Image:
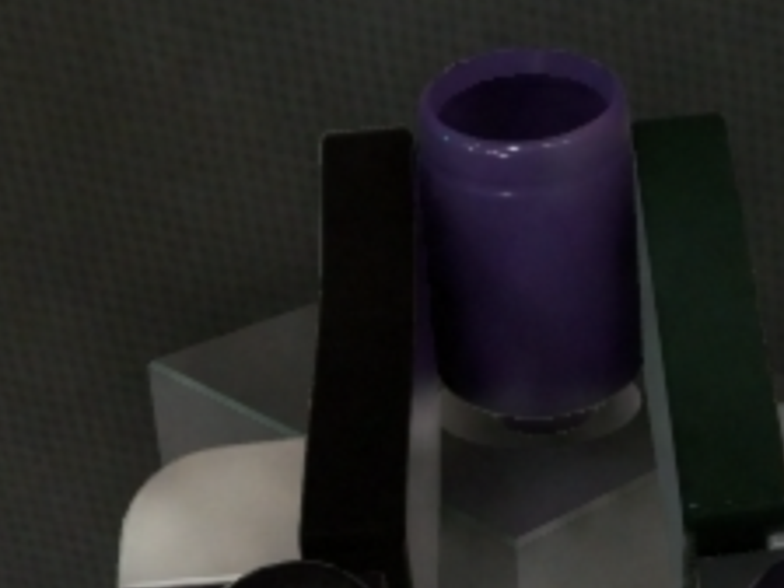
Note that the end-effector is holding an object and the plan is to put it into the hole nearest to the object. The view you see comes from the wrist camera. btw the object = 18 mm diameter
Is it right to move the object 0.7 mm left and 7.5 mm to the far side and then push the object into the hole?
Not yet. Tilt the object's tail end 14° to the far side, pivoting on its leading end. Then make that move, and guide it straight in.
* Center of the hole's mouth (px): [536, 401]
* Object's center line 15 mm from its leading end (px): [533, 255]
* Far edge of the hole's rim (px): [534, 359]
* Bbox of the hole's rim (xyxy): [432, 359, 640, 448]
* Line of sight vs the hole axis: 65°
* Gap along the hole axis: 3.5 mm
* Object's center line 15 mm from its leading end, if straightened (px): [536, 234]
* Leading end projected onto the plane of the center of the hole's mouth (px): [546, 438]
